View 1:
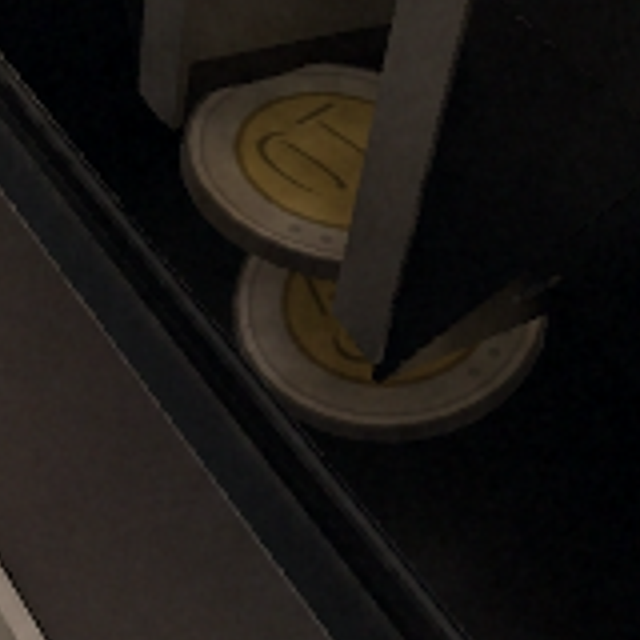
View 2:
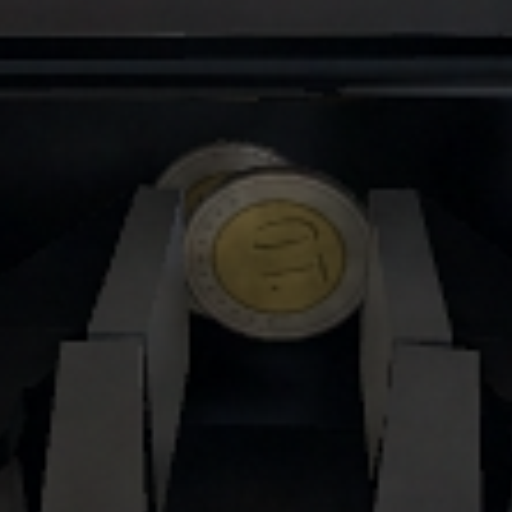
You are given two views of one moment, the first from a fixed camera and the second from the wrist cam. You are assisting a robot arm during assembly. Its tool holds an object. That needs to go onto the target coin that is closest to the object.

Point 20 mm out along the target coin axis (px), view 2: (220, 267)
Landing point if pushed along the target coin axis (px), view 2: (280, 237)
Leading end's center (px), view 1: (337, 174)
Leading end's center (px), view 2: (278, 252)
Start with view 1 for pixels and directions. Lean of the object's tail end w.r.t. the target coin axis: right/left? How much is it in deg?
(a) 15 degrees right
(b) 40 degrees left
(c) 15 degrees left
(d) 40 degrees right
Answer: a
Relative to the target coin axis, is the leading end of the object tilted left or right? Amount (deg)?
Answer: Left, 15 degrees
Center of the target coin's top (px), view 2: (231, 234)
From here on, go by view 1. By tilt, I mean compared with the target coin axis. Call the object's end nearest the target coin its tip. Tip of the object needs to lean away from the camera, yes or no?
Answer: Yes
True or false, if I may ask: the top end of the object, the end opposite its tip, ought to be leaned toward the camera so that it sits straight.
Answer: True
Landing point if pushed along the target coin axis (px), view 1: (344, 243)
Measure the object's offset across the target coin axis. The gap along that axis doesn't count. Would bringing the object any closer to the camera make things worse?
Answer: No
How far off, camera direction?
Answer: 6 mm too far from the camera.
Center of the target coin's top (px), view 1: (386, 297)
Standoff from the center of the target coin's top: 10 mm
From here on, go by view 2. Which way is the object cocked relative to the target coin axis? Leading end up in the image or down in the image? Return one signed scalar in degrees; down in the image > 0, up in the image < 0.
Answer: -18
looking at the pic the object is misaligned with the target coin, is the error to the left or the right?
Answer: to the right
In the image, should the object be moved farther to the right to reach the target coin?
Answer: No
